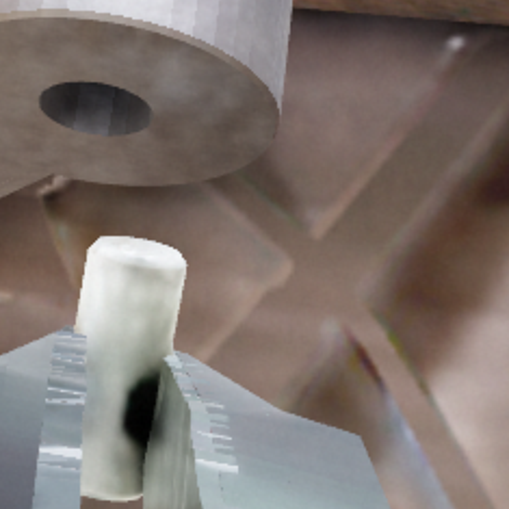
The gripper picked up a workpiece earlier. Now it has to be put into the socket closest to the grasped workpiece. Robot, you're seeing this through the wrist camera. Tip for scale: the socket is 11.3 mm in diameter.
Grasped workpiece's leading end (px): [139, 247]
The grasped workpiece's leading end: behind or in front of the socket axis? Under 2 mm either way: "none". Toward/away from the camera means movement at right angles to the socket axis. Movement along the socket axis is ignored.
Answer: In front
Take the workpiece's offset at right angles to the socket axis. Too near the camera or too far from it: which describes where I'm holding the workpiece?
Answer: Too near the camera.
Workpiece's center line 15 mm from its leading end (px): [111, 405]
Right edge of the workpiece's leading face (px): [188, 256]
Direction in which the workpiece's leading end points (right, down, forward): [0.16, -0.98, -0.15]
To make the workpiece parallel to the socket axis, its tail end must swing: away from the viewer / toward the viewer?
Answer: Toward
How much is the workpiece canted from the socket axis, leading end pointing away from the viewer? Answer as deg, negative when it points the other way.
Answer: -34
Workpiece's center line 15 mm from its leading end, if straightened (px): [116, 407]
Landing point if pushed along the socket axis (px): [162, 89]
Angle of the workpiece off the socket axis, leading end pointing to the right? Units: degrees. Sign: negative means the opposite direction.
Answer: 1
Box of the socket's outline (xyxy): [38, 81, 152, 135]
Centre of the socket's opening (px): [95, 109]
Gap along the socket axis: 16.3 mm
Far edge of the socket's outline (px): [92, 134]
